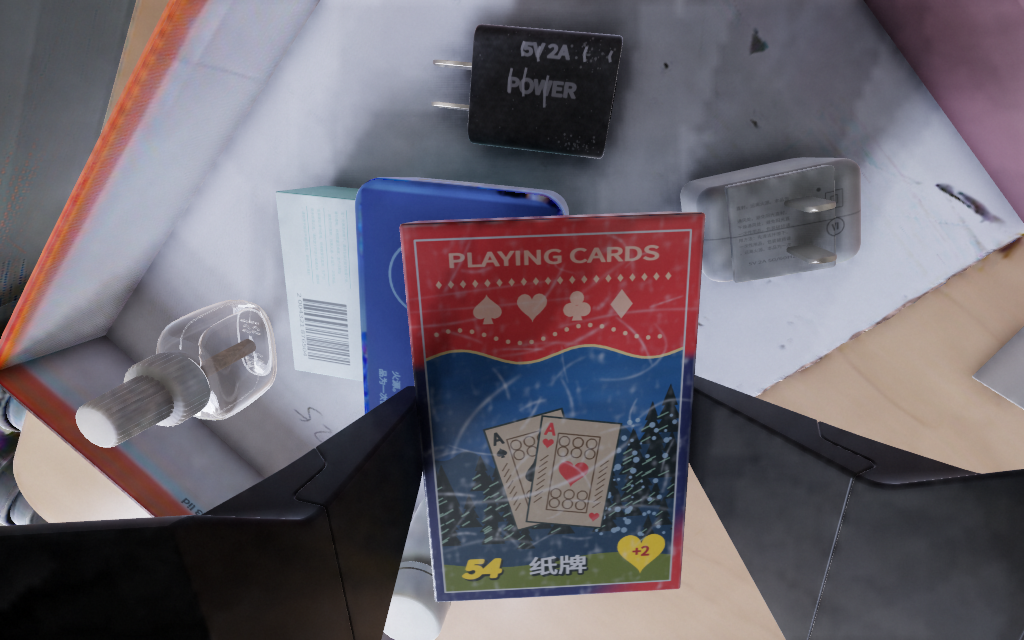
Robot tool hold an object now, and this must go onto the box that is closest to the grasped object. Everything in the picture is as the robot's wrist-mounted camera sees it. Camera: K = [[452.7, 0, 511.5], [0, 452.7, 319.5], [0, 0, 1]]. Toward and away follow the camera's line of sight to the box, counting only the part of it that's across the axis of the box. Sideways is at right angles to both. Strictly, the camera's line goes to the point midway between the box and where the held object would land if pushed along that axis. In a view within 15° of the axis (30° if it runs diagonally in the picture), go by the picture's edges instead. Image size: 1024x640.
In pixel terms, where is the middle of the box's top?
(451, 344)
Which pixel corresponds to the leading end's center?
(546, 394)
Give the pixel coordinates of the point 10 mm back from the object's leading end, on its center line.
(551, 412)
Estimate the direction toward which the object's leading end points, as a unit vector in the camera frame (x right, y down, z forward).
[-0.04, -0.25, 0.97]
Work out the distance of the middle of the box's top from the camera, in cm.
13.6 cm
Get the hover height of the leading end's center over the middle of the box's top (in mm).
17
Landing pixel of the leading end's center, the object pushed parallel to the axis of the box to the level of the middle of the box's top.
(553, 365)
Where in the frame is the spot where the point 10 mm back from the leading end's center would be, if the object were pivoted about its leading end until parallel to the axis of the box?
(541, 415)
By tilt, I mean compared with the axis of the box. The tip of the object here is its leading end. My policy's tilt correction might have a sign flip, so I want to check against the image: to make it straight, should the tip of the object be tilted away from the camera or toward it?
The tip should be tilted toward the camera.
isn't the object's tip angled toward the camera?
no
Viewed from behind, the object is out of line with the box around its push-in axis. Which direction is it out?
Counterclockwise
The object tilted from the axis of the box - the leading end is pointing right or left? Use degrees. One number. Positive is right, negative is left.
-8.9
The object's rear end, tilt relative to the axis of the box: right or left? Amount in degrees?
8.9° right
